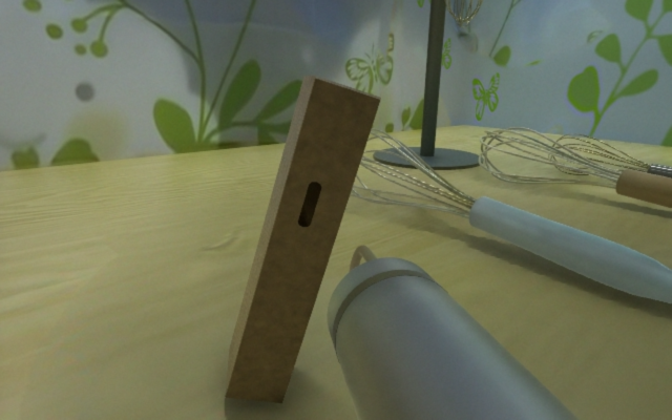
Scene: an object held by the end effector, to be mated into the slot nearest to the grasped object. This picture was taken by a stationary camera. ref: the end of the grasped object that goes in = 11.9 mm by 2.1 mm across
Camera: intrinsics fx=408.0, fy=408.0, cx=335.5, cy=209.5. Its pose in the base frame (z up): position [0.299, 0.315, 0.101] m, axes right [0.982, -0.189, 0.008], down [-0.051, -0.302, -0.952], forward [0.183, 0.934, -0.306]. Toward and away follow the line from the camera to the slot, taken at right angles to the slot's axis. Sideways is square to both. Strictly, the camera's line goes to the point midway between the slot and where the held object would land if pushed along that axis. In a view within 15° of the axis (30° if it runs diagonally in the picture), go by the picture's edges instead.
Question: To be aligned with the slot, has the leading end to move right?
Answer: No

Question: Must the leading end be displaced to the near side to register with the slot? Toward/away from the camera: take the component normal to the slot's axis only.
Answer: Yes

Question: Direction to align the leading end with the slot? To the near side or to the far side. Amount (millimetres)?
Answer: 6.6 mm to the near side

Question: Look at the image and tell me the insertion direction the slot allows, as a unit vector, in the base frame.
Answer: [0.00, 1.00, 0.00]

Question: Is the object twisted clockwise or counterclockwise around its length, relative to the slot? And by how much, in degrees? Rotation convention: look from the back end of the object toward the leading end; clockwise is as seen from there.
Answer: 6° counterclockwise

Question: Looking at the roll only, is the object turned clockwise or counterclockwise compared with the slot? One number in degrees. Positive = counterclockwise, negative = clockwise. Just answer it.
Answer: +6

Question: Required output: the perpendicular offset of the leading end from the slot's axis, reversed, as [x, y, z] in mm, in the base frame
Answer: [-5.7, 0.0, 4.6]

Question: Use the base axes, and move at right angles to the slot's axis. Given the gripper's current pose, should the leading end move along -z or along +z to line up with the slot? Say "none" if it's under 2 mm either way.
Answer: +z

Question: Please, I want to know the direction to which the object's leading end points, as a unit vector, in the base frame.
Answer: [0.01, 1.00, -0.07]

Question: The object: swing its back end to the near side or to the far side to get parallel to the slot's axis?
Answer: Far side

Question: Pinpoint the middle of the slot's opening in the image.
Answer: (309, 204)

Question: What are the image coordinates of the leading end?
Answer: (353, 263)

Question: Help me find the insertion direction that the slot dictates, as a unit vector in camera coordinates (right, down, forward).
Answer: [-0.19, -0.30, 0.93]

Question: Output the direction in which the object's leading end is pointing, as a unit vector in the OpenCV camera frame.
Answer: [-0.18, -0.23, 0.96]

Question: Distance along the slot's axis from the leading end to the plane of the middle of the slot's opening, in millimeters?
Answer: 29.7 mm

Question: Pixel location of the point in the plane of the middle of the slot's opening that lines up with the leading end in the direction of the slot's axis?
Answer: (329, 219)

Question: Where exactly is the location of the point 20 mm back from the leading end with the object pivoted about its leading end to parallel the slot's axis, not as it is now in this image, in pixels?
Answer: (380, 313)

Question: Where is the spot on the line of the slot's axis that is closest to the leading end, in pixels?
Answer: (327, 245)
